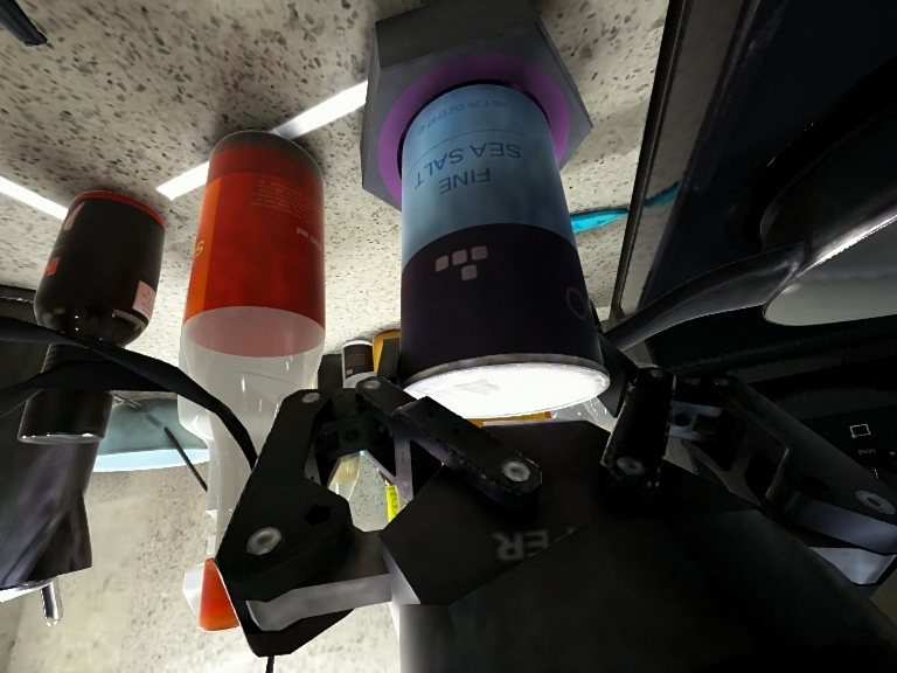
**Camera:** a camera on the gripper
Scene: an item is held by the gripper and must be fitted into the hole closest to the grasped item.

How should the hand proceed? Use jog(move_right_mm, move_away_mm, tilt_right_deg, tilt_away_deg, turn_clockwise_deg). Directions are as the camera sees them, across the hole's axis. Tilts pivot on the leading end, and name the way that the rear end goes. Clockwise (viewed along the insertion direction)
jog(-1.2, 1.9, 5, 2, 0)
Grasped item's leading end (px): (476, 161)
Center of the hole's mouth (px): (473, 159)
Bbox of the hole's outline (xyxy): [396, 78, 549, 213]
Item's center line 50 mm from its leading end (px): (484, 231)
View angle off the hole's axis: 42.5 deg
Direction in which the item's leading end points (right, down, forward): [-0.05, -0.92, 0.40]
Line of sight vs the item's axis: 40.8 deg
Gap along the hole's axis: 4.1 mm
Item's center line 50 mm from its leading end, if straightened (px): (492, 231)
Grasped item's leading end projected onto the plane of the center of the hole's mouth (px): (474, 156)
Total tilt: 5.3 deg
